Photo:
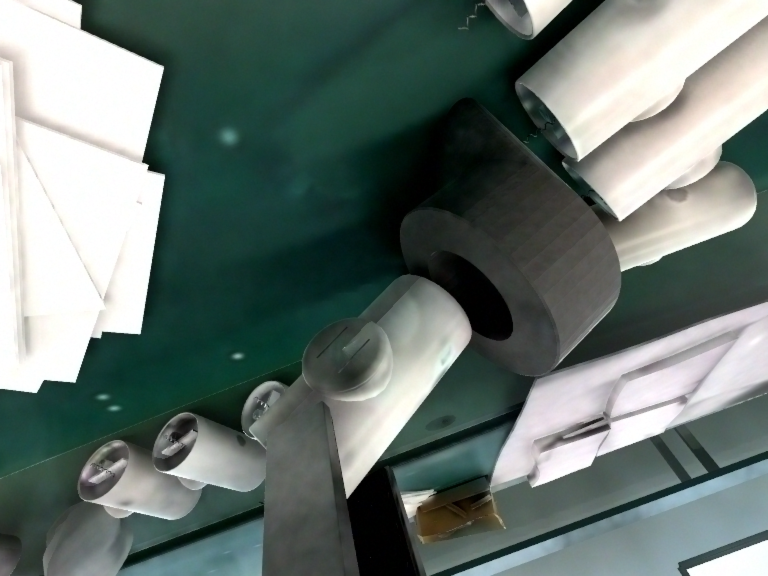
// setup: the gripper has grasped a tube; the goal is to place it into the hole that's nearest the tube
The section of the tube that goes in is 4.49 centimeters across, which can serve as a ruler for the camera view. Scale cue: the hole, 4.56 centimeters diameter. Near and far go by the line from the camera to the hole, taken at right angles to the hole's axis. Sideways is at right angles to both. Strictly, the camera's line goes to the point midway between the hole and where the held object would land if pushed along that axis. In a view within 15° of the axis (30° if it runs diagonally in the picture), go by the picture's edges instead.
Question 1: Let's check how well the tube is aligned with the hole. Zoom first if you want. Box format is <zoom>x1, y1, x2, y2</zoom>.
<zoom>200, 166, 610, 576</zoom>
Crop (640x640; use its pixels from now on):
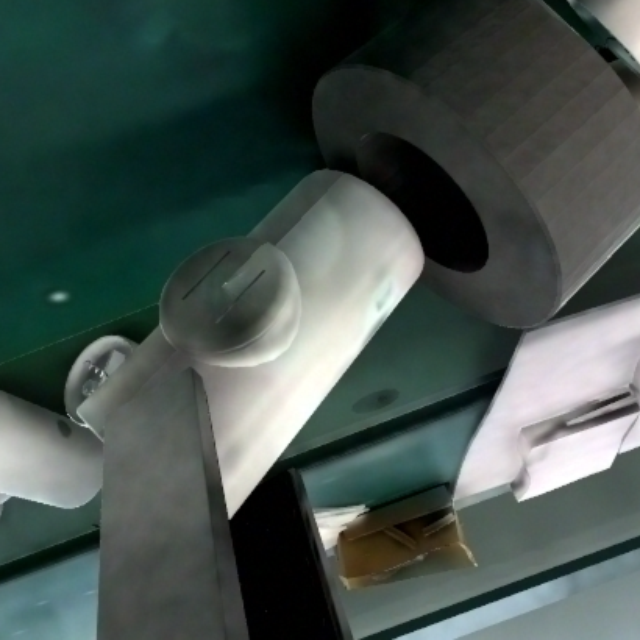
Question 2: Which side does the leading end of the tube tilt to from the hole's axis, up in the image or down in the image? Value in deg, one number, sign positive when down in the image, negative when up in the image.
-8
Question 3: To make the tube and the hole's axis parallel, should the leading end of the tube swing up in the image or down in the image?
down
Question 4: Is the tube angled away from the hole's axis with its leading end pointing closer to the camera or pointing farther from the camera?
farther
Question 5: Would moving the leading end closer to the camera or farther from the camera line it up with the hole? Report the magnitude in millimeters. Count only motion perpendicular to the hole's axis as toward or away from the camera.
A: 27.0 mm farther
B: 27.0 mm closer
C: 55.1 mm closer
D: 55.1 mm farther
B
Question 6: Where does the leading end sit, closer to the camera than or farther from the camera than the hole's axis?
farther
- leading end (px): (364, 222)
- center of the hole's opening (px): (417, 204)
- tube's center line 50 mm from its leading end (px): (255, 346)
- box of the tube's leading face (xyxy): [308, 166, 426, 274]
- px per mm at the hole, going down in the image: 3.9
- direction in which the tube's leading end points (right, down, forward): [0.64, -0.65, 0.42]
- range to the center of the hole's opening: 16.5 cm
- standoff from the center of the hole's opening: 4.3 mm
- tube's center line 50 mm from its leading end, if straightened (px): (236, 330)
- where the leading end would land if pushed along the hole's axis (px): (374, 213)
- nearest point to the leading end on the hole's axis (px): (405, 214)
